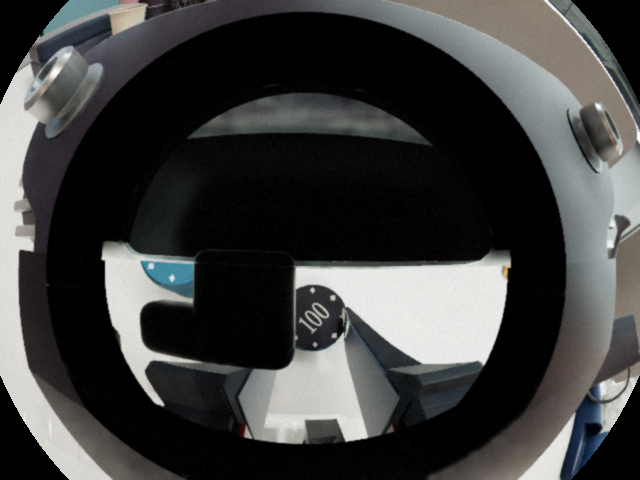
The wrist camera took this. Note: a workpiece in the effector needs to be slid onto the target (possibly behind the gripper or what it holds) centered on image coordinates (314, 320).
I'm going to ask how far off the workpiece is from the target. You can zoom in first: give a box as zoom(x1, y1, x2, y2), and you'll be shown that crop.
zoom(230, 250, 360, 380)
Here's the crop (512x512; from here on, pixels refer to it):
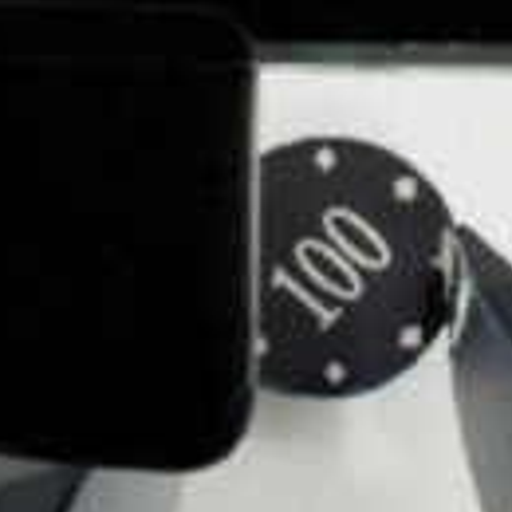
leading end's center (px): (329, 264)
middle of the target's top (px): (332, 277)
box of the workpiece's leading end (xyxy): [199, 136, 457, 384]
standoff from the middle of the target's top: 0.0095 m
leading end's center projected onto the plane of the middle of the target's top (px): (310, 275)
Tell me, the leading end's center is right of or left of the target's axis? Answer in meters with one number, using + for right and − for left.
-0.0036
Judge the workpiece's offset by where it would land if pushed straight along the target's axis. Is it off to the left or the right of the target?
left
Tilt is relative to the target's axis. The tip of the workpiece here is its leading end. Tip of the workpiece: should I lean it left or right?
Left.
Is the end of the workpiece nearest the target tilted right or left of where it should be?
right
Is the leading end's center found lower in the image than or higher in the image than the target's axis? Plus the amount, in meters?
higher, 0.0002 m
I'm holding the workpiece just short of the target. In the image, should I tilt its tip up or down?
Down
